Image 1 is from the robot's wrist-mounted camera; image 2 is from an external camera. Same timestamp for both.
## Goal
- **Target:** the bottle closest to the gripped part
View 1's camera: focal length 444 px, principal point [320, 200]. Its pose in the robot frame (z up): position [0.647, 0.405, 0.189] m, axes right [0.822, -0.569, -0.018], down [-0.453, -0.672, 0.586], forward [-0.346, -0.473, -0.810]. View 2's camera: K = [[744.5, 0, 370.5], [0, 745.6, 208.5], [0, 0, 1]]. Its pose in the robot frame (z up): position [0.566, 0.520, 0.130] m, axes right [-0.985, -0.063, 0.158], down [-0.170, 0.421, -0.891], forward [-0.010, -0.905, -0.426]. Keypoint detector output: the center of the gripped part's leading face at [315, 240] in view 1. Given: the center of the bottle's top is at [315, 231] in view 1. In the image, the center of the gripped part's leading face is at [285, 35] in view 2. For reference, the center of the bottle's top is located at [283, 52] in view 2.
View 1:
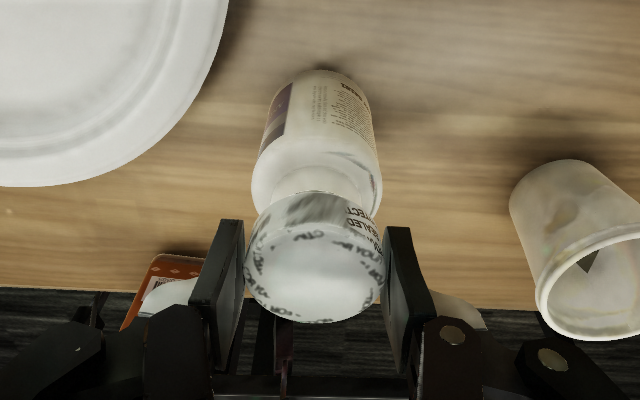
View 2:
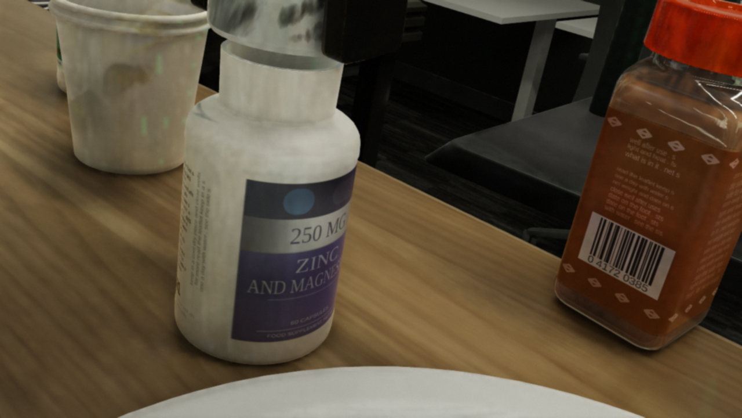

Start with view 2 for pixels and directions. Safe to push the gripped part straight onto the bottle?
Yes. It's lined up and straight, so guide it straight on.
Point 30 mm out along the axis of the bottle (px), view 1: [312, 306]
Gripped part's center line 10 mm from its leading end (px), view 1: [314, 263]
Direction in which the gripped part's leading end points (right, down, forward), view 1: [0.02, -0.59, 0.80]
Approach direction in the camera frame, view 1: [0.02, -0.59, 0.81]
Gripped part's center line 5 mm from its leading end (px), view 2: [287, 16]
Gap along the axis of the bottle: 4.1 mm
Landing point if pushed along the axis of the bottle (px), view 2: [283, 52]
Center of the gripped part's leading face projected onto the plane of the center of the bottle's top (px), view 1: [315, 231]
